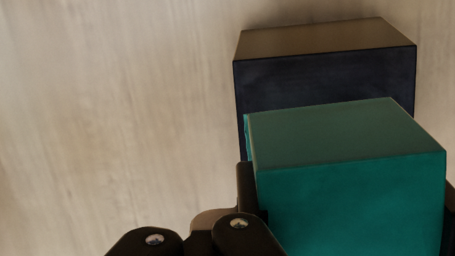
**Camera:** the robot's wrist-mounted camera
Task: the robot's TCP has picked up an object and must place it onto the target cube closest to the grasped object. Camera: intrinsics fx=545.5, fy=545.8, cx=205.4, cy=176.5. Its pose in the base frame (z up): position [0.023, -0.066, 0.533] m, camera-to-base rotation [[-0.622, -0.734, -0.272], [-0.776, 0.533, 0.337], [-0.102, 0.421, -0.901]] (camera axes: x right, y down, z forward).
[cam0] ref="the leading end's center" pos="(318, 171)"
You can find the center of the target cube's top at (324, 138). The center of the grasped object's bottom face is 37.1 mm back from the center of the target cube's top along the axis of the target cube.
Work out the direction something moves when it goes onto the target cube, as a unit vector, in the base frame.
[0.00, 0.00, -1.00]
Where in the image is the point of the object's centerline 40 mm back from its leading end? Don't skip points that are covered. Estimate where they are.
(344, 233)
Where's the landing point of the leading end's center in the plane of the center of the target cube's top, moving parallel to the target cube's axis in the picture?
(310, 131)
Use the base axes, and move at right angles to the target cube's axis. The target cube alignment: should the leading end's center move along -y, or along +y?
-y
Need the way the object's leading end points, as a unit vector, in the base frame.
[0.04, 0.07, -1.00]
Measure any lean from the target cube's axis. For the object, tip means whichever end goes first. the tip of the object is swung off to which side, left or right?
left
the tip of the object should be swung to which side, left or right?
right
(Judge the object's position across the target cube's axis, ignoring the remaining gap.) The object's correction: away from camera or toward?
Away from the camera.
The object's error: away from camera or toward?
Toward the camera.
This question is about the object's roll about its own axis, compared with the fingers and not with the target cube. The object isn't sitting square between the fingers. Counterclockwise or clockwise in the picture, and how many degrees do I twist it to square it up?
Clockwise, 5°
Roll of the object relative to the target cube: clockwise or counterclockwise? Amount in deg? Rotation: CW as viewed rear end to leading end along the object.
counterclockwise, 1°
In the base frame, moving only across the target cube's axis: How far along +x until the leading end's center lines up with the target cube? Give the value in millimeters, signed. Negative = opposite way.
-6
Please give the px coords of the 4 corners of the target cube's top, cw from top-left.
(231, 60), (418, 44), (410, 210), (245, 218)
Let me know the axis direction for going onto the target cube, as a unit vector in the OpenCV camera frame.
[0.10, -0.42, 0.90]
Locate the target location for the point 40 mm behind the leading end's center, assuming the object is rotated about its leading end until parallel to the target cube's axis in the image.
(332, 235)
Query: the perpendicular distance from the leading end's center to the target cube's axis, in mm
6 mm
